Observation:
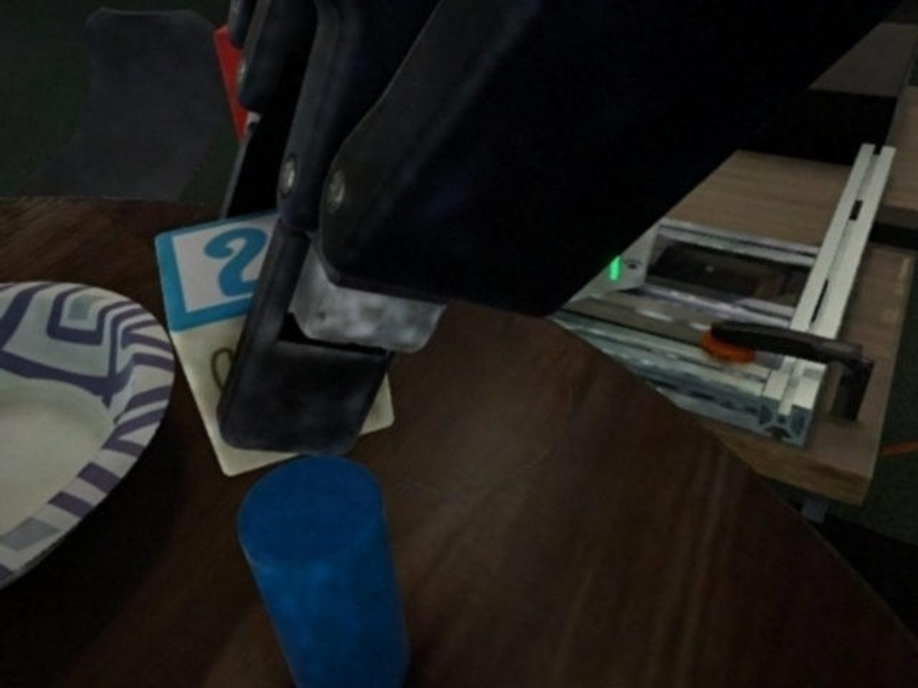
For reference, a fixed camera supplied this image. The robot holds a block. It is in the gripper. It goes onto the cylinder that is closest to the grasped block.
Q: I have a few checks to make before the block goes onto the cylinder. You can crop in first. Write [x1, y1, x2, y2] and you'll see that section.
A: [40, 170, 530, 660]
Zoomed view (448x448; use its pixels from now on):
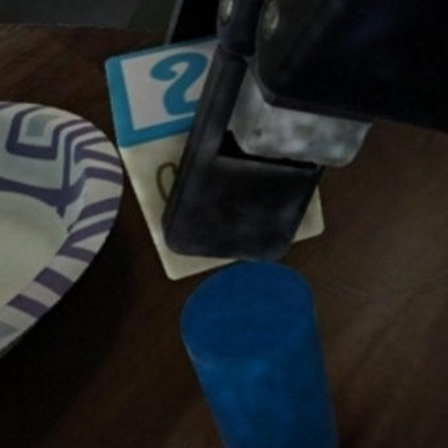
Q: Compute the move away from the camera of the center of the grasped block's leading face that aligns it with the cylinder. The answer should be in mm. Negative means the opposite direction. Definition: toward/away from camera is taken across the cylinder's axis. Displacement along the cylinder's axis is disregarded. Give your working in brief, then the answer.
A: Lower end at (233, 208), cylinder at (246, 307)
Gap along the axis ≈ 25.6 mm
Pushed straight on, it lands at (255, 293)
Its miss has a component of 11.4 px further from the camera
Scale that way ≈ 3.39 px/mm
Offset = 11.4 / 3.39 = 3.4 mm
=> -3.4
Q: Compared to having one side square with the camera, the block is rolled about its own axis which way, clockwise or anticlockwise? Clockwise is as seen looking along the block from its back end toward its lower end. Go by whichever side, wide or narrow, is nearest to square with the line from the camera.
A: Anticlockwise
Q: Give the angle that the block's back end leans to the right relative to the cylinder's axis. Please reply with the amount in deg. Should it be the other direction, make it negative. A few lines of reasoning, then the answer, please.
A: Lower end at (233, 208)
30 mm back along its center line: (197, 81)
If it were straight, that would be at (199, 80)
The difference has a component of 2.1 px to the left
At about 5.95 px/mm, that's 2.1 / 5.95 = 0.4 mm
Its back end leans asin(0.4 / 30) = 1° that way, so its lower end points to the right
=> -1
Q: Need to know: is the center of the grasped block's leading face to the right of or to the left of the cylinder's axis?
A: Right
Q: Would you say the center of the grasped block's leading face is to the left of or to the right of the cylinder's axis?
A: Right
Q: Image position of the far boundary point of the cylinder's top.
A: (234, 262)
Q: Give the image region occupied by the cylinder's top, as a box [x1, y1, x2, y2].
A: [180, 259, 312, 364]
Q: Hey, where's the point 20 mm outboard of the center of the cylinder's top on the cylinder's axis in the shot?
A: (228, 243)
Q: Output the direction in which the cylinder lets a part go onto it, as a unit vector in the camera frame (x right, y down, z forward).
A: [0.06, 0.78, 0.62]
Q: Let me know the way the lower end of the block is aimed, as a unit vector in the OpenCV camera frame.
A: [0.07, 0.78, 0.63]
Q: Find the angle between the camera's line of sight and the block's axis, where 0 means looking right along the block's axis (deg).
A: 49°
